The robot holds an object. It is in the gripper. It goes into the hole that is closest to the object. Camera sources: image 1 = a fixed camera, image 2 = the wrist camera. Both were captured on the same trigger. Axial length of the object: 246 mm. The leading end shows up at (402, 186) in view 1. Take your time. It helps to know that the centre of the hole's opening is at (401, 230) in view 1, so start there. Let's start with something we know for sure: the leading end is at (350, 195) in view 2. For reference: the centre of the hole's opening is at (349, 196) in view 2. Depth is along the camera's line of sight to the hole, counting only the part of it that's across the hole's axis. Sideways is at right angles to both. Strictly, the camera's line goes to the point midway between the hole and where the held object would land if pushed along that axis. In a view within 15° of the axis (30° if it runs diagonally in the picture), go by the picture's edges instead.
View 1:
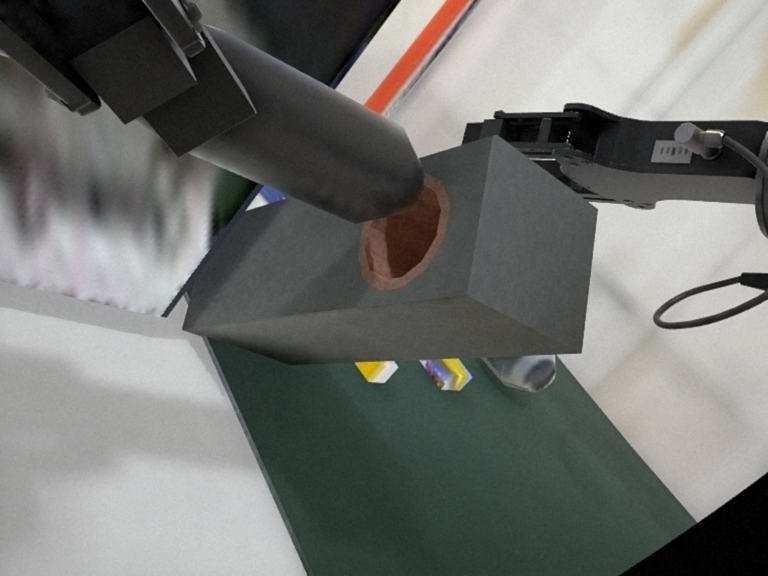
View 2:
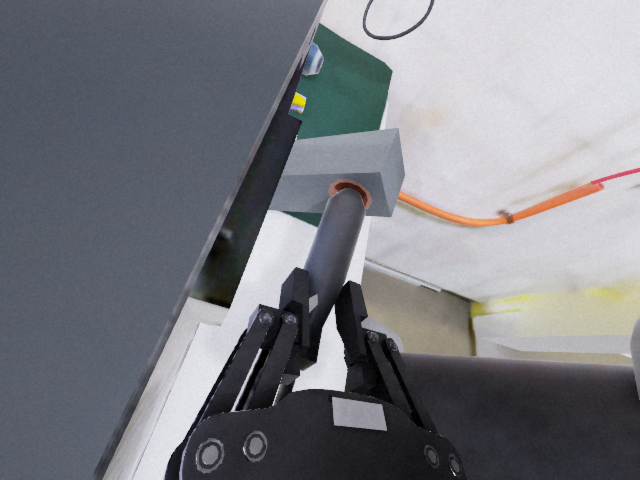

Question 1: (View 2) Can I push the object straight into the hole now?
No. Tilt the object's tail end 5° to the left and 4° nearer to the camera, pivoting on its leading end. Shift the object 9.0 mm further from the camera. Then slide it straight in.
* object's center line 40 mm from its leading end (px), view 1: (259, 118)
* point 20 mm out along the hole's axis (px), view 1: (337, 196)
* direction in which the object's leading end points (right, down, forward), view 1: [0.70, 0.24, 0.67]
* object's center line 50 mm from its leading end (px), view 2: (325, 270)
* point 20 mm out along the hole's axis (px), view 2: (338, 219)
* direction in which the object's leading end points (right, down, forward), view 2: [0.31, -0.85, 0.42]
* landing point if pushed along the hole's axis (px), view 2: (353, 188)
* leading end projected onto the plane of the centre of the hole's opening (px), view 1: (422, 198)
